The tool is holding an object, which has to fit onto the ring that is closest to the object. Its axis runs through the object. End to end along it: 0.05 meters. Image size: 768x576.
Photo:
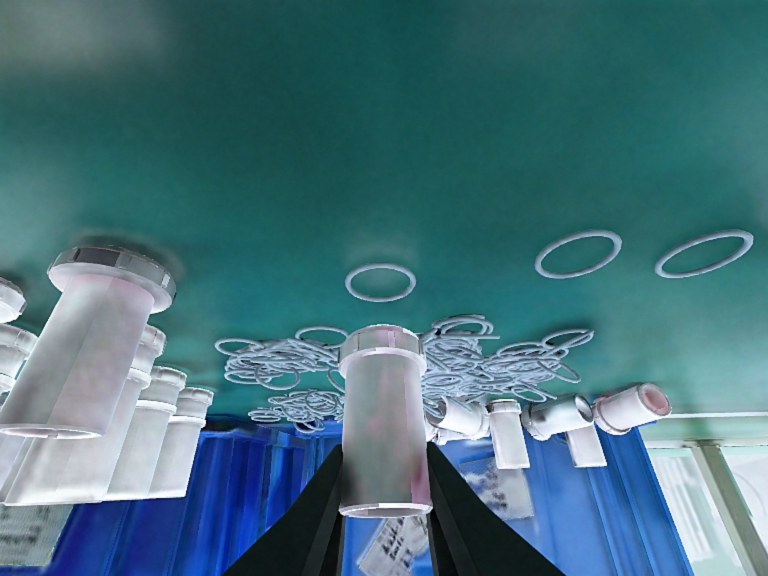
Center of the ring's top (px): [380, 285]
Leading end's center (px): [382, 343]
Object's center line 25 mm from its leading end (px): [383, 414]
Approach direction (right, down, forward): [-0.03, -0.86, 0.51]
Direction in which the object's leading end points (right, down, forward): [-0.02, -0.77, 0.64]
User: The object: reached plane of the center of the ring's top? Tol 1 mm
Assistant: No
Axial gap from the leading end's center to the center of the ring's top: 0.0151 m
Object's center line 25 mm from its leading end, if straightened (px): [384, 417]
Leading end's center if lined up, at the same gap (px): [381, 326]
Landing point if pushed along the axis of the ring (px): [381, 306]
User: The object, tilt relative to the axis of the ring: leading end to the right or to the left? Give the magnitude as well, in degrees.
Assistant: Right, 0.2°
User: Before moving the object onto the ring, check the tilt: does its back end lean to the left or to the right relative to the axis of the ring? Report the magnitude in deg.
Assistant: Left, 0.2°
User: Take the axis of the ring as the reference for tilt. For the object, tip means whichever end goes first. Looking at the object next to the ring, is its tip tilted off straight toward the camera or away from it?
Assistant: Its tip is tilted off away from the camera.
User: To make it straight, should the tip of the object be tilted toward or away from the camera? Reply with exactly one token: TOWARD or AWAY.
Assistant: TOWARD
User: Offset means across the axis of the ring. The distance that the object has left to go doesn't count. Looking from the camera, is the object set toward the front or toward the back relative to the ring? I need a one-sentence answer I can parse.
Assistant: It is set toward the back.
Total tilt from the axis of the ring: 8.9°
